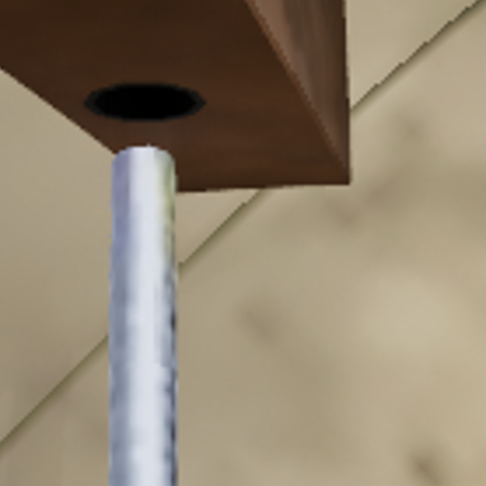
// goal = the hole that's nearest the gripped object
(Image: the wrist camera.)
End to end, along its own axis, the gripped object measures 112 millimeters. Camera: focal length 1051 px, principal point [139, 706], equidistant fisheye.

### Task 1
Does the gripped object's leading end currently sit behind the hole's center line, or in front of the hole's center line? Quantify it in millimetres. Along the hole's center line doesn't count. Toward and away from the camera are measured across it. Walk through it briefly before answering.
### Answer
Leading end at [143, 158], hole at [144, 103]
Gap along the axis ≈ 3.1 mm
Pushed straight in, it lands at [142, 128]
Its miss has a component of 25.9 px away from the viewer
Scale that way ≈ 3.41 px/mm
Offset = 25.9 / 3.41 = 7.6 mm
Answer: behind, 7.6 mm

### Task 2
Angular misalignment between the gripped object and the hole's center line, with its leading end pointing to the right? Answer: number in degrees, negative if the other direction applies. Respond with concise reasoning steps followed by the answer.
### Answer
Leading end at [143, 158]
30 mm back along its center line: [143, 451]
If it were straight, that would be at [143, 458]
The difference has a component of 0.3 px to the right
At about 10.74 px/mm, that's 0.3 / 10.74 = 0.0 mm
Its rear end leans asin(0.0 / 30) = 0° that way
Answer: 0

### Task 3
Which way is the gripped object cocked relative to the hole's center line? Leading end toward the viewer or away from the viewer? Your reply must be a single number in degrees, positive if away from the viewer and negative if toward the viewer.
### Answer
11
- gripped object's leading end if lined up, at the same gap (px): [144, 134]
